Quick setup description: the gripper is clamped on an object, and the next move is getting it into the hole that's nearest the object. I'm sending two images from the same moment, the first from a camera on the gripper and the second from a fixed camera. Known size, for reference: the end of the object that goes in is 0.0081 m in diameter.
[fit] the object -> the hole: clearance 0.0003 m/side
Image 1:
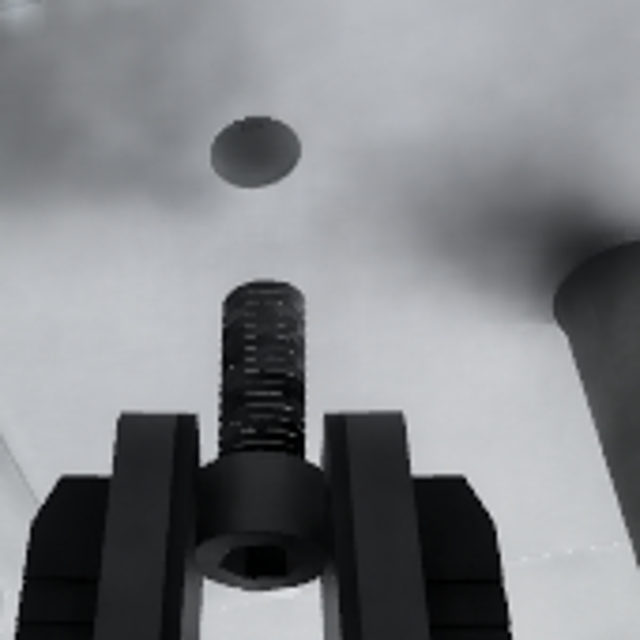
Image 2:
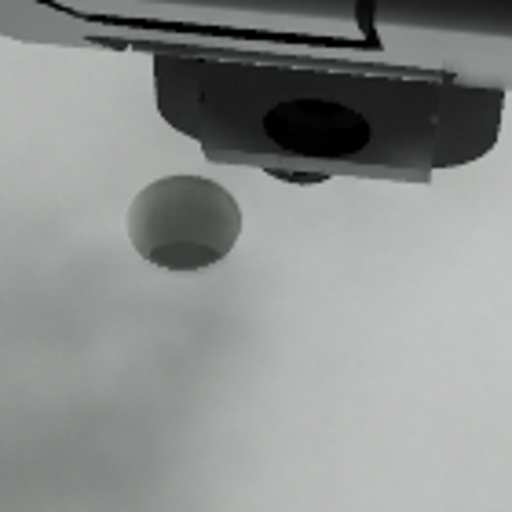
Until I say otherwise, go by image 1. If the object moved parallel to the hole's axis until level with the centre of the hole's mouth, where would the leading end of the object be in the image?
(253, 218)
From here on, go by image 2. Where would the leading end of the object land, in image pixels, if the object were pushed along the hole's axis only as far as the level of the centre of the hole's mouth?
(293, 236)
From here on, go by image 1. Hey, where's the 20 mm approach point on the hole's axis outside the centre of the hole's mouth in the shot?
(274, 300)
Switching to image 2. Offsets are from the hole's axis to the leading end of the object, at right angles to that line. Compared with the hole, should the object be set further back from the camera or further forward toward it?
Further back
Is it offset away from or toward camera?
Toward
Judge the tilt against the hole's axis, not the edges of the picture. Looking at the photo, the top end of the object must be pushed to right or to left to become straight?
left
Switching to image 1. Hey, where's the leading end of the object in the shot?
(264, 303)
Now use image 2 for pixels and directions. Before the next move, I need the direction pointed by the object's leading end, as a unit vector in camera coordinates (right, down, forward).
[-0.11, 0.39, 0.91]
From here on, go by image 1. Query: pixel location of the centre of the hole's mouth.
(254, 154)
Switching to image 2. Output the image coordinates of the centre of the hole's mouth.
(183, 221)
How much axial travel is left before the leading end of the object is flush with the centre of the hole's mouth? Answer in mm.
12 mm
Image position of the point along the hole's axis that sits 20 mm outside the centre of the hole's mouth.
(183, 57)
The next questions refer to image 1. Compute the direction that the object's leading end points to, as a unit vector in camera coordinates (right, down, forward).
[0.04, -0.85, 0.52]
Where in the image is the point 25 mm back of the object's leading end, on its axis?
(260, 529)
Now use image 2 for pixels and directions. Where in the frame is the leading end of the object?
(299, 140)
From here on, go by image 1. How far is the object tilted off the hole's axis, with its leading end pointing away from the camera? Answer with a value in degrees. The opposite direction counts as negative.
-7
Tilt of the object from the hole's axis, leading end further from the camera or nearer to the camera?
Nearer
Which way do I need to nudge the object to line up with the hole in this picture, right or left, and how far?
Right, 1 mm
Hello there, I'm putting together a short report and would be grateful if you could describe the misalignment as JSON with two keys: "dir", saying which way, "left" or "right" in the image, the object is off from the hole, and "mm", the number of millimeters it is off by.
{"dir": "left", "mm": 1}
